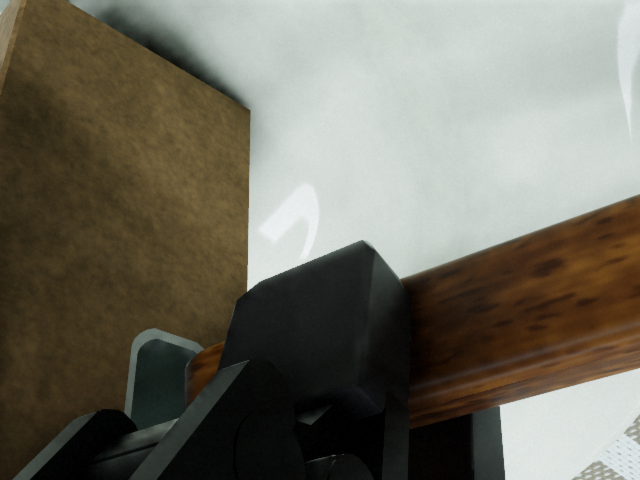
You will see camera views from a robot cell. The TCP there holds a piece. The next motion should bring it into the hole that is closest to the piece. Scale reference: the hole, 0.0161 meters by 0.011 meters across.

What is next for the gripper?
Tilt the piece's tail end 7° up in the image and 8° toward the camera, pivoting on its leading end. Twist it 4° clockwise, as seen from its tail end. Move the piece 3.2 mm up in the image and 1.9 mm toward the camera. Then push it straight in.

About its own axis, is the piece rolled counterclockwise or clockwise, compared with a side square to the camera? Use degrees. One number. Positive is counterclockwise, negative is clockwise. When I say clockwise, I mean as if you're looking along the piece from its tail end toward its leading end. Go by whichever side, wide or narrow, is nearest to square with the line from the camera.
-23
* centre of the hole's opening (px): (171, 402)
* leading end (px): (198, 417)
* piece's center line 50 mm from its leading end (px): (582, 300)
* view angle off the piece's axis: 48°
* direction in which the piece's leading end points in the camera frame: [-0.81, 0.34, 0.49]
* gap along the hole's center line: 1.3 mm
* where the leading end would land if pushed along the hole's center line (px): (192, 420)
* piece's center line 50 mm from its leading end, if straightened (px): (536, 255)
